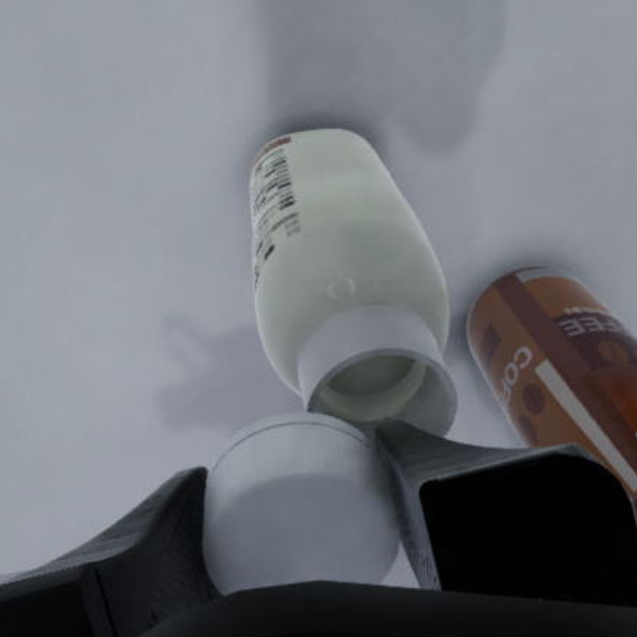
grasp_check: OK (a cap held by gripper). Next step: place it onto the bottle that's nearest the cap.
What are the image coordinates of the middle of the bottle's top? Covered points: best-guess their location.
[382, 412]
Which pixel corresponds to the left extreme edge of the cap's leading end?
[208, 507]
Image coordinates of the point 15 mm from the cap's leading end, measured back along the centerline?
[301, 541]
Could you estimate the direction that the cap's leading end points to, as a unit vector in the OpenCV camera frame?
[-0.07, -0.35, 0.93]
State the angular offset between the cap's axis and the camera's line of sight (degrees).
40 deg
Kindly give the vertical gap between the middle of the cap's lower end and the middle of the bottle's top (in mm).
7.0 mm
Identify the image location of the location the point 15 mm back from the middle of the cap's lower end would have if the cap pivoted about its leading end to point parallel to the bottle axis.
[302, 546]
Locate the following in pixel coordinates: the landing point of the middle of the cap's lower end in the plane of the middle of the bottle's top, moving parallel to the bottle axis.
[294, 466]
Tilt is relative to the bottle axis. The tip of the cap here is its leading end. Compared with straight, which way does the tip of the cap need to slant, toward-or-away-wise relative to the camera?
Toward the camera
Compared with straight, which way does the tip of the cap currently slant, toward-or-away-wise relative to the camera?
Away from the camera
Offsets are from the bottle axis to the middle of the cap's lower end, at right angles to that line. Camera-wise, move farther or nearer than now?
Nearer
